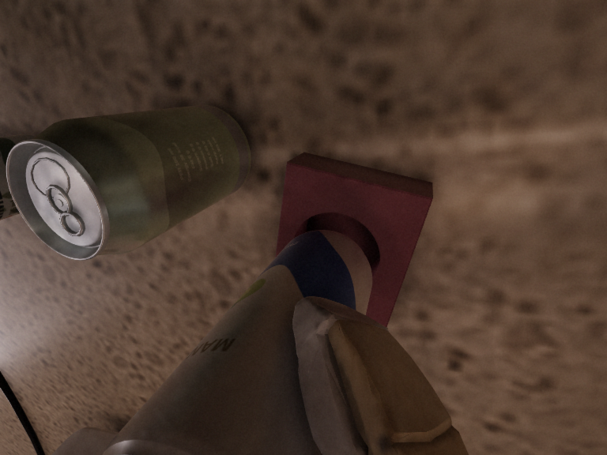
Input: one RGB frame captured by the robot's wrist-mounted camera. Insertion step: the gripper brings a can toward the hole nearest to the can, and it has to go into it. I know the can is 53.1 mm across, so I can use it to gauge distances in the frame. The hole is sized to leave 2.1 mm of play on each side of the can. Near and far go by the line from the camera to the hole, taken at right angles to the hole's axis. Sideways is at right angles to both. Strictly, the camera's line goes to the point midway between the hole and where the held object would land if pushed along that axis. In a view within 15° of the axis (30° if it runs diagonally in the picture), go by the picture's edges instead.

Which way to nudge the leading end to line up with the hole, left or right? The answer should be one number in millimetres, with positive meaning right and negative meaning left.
0
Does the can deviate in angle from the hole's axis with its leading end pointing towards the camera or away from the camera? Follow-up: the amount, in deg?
4.0° away
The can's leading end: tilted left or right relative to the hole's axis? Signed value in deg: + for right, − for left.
-0.4
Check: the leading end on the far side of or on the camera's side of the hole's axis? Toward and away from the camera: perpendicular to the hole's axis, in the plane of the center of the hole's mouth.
Camera's side
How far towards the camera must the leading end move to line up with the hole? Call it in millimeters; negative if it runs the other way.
-3
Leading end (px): [328, 267]
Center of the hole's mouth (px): [334, 254]
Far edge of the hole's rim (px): [317, 285]
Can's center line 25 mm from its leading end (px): [316, 289]
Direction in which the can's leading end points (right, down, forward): [0.30, -0.34, 0.89]
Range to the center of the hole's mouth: 20.7 cm
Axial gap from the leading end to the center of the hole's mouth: 21 mm
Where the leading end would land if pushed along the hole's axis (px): [337, 250]
